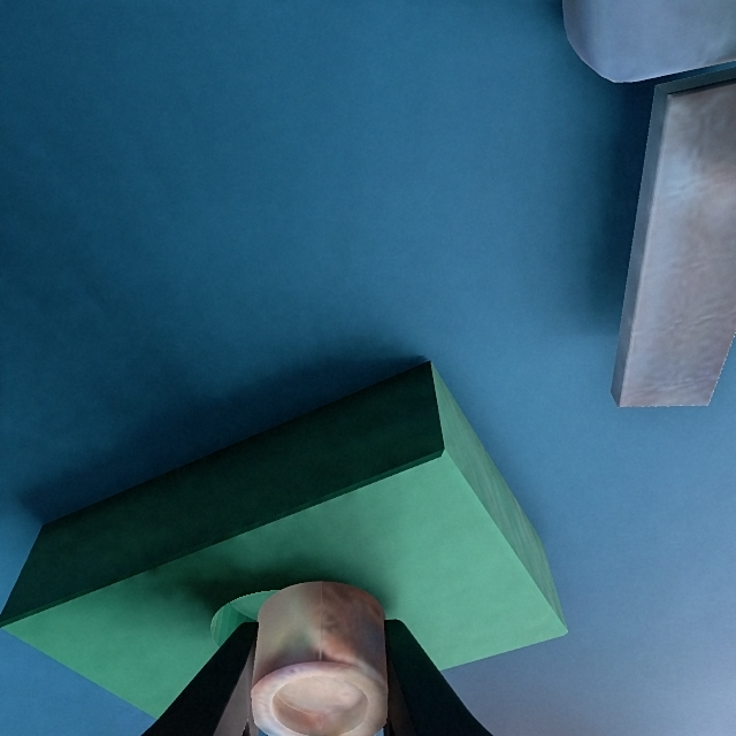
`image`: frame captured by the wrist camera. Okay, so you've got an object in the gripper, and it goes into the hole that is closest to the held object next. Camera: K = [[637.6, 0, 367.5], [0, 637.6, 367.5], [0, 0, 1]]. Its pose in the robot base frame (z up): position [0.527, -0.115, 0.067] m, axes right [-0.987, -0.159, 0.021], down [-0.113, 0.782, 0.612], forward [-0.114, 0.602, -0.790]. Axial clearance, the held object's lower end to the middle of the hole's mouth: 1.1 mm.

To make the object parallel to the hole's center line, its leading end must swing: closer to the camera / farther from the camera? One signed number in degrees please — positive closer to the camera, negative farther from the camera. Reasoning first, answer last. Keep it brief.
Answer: Leading end at (322, 622)
10 mm back along its center line: (320, 677)
If it were straight, that would be at (319, 681)
The difference has a component of 2.8 px closer to the camera
At about 3.11 px/mm, that's 2.8 / 3.11 = 0.9 mm
Its back end leans asin(0.9 / 10) = 5° that way, so its leading end points farther from the camera
Final answer: 5
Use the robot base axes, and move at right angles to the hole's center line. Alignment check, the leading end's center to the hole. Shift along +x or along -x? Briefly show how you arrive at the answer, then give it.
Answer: Move right ≈ -5.6 mm, along [-1.00, -0.07, 0.00]
Move farther from the camera ≈ 6.0 mm, along [-0.07, 1.00, 0.00]
x: -5.6 × -1.0 + 6.0 × -0.07 = 5.2 mm
Final answer: +x
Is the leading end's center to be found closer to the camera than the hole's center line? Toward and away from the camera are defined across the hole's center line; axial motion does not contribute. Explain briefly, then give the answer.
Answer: Leading end at (322, 622), hole at (288, 634)
Gap along the axis ≈ 1.1 mm
Pushed straight in, it lands at (322, 616)
Its miss has a component of 18.5 px closer to the camera
Scale that way ≈ 3.1 px/mm
Offset = 18.5 / 3.1 = 6.0 mm
Final answer: yes
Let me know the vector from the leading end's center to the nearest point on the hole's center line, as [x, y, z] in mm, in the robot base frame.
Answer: [5.2, 6.3, 0.0]
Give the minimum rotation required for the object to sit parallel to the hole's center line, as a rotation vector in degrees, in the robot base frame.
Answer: [-5, 0, 0]
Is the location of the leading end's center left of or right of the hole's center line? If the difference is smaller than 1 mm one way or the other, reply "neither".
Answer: right
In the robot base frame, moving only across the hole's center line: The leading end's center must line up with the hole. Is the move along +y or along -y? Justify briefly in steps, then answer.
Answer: Move right ≈ -5.6 mm, along [-1.00, -0.07, 0.00]
Move farther from the camera ≈ 6.0 mm, along [-0.07, 1.00, 0.00]
y: -5.6 × -0.07 + 6.0 × 1.0 = 6.4 mm
Final answer: +y
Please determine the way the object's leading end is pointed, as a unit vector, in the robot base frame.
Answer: [0.00, 0.09, -1.00]
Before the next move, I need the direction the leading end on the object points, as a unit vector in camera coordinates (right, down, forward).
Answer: [-0.03, -0.54, 0.84]
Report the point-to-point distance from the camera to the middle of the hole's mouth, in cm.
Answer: 12.3 cm
